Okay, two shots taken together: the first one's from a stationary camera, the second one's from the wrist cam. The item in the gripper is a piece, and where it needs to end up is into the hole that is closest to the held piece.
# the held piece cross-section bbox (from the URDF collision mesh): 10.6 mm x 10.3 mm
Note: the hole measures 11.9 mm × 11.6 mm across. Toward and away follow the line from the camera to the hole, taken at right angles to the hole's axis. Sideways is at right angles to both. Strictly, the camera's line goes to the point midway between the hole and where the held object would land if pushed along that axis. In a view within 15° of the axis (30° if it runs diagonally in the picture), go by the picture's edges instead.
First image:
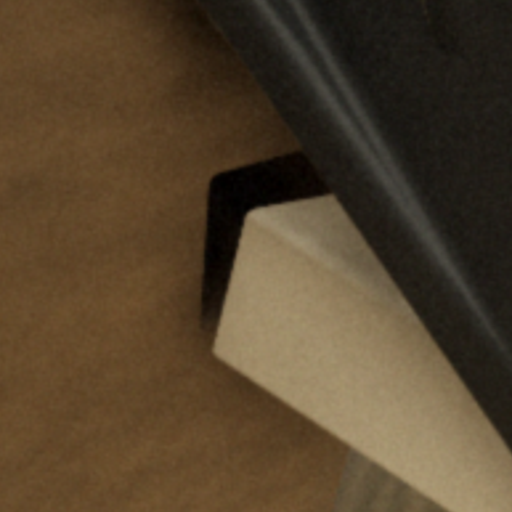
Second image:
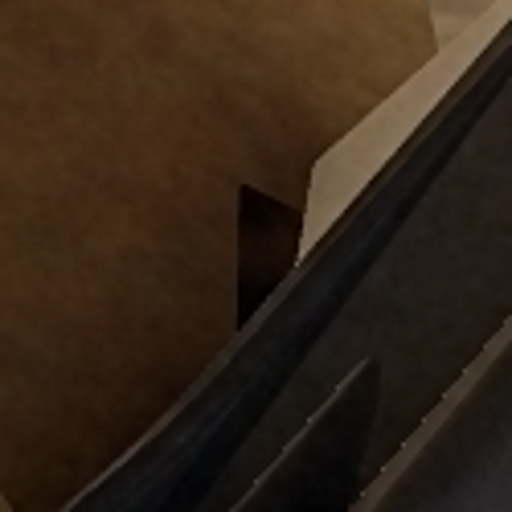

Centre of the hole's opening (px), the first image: (294, 227)
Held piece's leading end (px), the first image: (304, 264)
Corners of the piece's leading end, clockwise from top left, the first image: (244, 207), (391, 180), (353, 310), (207, 356)
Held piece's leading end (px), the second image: (381, 285)
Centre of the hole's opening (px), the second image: (333, 317)
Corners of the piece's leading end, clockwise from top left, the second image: (310, 160), (466, 266), (453, 414), (286, 305)
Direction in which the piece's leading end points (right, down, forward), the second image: [-0.68, 0.58, 0.43]
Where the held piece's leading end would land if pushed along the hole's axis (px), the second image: (352, 310)
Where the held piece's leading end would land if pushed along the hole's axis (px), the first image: (276, 246)
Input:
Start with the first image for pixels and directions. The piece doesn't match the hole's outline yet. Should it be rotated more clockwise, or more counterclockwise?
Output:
It should be rotated more counterclockwise.
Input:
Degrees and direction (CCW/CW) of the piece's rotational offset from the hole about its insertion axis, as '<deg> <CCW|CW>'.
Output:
8.3 CW
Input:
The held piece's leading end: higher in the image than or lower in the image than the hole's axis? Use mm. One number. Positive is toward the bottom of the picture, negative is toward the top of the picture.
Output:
1.6
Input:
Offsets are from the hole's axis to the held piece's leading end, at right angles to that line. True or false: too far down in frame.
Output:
True
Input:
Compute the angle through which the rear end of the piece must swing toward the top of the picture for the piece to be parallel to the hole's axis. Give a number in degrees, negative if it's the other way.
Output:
0.6
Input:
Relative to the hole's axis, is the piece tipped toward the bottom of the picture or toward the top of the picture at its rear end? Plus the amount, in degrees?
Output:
0.6 degrees down
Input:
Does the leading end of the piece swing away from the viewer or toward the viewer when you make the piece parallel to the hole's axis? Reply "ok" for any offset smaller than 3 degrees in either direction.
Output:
ok
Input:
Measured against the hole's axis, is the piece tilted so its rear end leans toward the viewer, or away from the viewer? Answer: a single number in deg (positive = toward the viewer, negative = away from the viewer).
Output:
0.5
